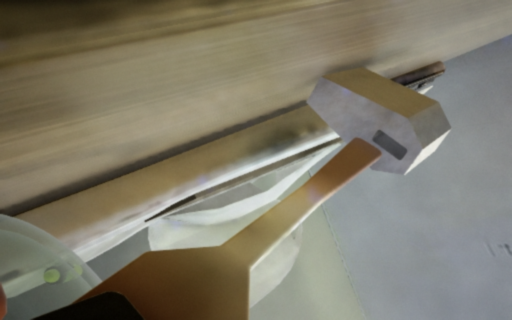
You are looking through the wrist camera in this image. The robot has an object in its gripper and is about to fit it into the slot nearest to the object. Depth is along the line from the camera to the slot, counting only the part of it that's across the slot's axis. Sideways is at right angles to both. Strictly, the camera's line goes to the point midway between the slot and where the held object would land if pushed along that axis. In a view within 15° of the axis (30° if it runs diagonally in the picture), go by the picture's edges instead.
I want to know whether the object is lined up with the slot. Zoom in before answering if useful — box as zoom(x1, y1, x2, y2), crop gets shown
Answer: zoom(320, 70, 460, 210)
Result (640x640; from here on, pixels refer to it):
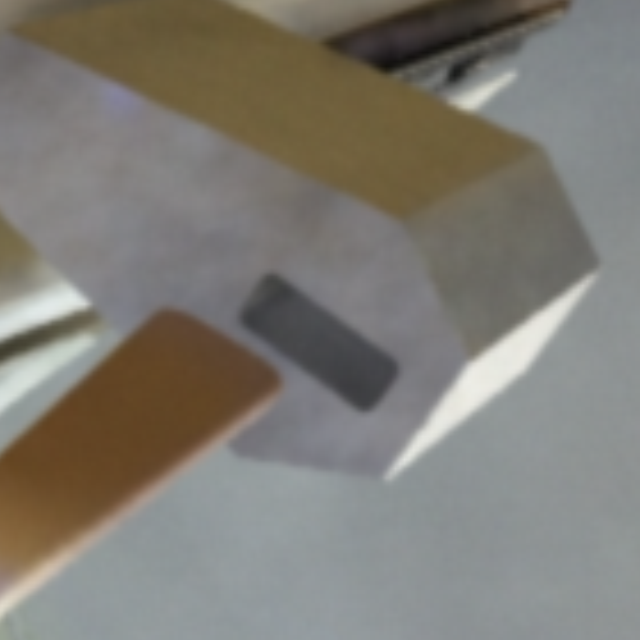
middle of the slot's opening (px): [318, 342]
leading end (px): [222, 350]
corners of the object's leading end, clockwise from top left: [174, 300], [290, 371], [272, 401], [156, 330]
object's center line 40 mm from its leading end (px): [60, 486]
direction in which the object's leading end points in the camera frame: [0.44, -0.25, 0.86]
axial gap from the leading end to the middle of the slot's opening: 18.4 mm
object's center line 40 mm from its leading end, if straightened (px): [12, 467]
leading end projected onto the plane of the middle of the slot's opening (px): [298, 308]
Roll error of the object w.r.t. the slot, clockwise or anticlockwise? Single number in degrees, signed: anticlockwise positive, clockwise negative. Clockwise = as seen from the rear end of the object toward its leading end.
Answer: 3.5
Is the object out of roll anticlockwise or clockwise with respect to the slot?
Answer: anticlockwise
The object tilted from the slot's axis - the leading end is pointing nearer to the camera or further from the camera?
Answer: further
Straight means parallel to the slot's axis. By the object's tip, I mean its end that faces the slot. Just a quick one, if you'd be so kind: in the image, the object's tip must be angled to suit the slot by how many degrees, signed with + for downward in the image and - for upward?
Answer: +3.9°
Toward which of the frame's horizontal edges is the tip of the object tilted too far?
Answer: Toward the top edge
